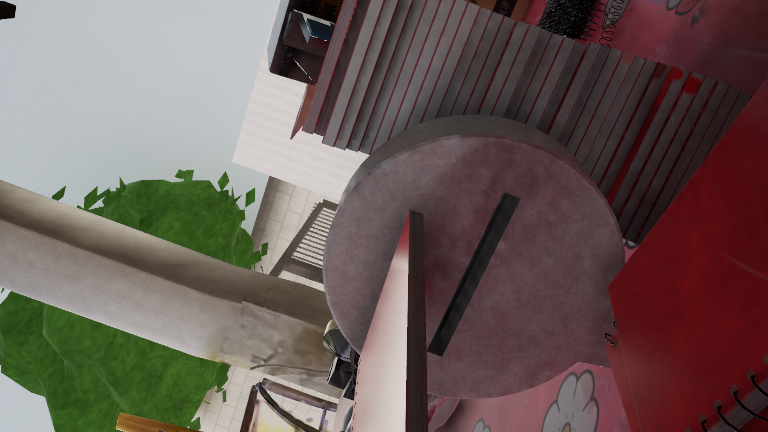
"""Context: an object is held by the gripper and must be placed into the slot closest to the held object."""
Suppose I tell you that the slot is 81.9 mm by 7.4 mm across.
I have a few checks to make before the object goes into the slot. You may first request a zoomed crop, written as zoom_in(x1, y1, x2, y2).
zoom_in(210, 32, 610, 432)
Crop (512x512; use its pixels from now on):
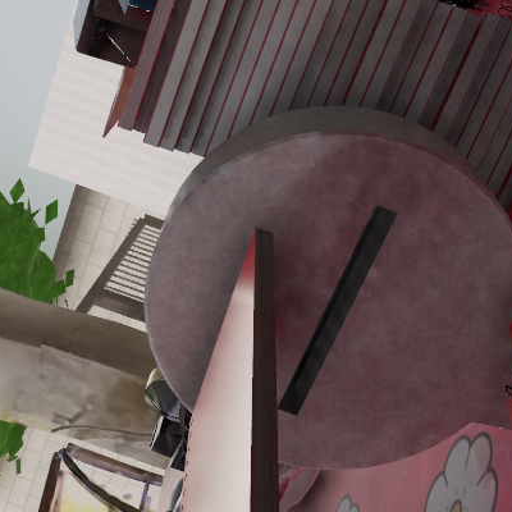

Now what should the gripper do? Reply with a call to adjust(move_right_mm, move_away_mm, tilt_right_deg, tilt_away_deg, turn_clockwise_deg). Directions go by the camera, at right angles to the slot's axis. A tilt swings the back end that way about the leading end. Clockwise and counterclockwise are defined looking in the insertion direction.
adjust(34.3, -3.1, -1, -6, 5)
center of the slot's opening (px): (333, 316)
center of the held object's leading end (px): (228, 333)
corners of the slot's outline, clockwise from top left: (375, 204), (398, 213), (296, 415), (277, 408)
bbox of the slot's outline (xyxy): [277, 204, 398, 415]
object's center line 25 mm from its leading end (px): (225, 382)
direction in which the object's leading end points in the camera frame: [0.04, -0.49, 0.87]
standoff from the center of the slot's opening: 6.2 mm
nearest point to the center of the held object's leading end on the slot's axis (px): (335, 326)
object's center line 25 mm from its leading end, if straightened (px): (223, 375)
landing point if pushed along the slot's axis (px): (229, 323)
